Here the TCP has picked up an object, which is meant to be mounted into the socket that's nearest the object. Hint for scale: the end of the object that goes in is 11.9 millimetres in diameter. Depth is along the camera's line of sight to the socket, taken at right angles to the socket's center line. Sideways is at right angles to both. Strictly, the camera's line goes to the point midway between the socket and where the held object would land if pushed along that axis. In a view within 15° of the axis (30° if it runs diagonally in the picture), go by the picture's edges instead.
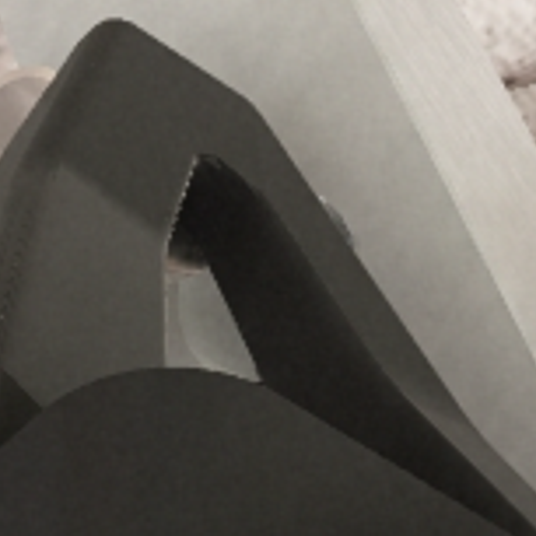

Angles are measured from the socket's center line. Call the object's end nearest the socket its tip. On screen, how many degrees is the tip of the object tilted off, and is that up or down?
7°, up
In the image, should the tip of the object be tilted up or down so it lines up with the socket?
down
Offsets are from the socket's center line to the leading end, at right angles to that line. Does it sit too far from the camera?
No.
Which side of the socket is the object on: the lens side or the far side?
the lens side
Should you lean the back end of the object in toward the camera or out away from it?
toward
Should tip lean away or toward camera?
away
